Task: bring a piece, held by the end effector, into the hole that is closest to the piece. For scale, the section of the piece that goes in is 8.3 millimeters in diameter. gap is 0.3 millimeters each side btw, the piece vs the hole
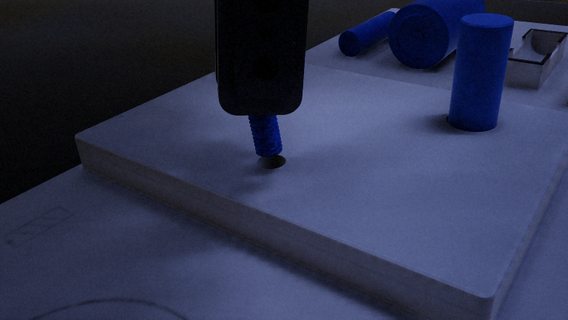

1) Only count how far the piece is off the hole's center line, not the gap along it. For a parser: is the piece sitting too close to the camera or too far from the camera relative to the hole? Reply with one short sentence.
It is too close to the camera.
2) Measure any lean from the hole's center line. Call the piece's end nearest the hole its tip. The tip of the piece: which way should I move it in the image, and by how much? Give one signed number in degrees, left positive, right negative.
6°
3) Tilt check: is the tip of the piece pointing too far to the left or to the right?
right
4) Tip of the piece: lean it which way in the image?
Left
